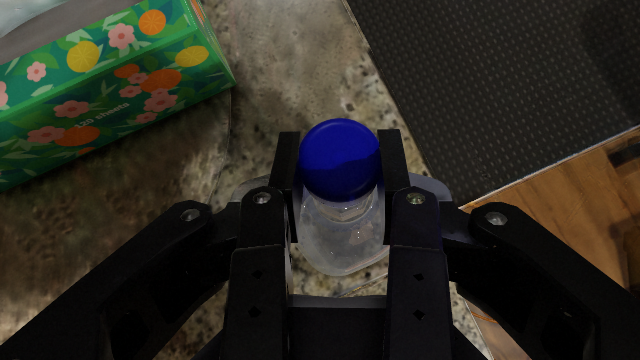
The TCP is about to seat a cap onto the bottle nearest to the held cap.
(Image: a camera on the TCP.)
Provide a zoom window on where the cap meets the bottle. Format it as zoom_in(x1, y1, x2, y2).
zoom_in(270, 110, 430, 270)
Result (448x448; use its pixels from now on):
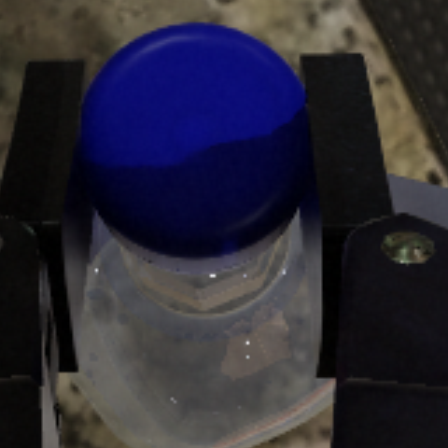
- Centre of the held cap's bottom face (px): [196, 167]
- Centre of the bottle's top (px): [200, 212]
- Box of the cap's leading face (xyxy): [89, 63, 305, 275]
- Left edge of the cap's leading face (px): [88, 168]
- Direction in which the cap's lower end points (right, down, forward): [0.06, 0.18, 0.98]
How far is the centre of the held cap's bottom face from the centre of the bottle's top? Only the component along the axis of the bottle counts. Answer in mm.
Hard to tell from nearly end-on: probably 1 to 17 mm. A side view would help.
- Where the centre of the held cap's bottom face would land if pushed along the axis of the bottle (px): [197, 171]
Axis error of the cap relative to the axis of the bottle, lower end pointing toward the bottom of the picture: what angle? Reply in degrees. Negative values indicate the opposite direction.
0.0
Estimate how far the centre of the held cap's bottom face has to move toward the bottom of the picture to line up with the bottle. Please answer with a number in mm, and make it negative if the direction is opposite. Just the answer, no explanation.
6
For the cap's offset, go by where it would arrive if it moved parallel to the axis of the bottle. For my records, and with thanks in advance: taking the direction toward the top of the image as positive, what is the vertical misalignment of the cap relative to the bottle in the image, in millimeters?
+6 mm
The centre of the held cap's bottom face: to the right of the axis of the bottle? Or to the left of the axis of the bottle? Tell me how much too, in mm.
0 mm
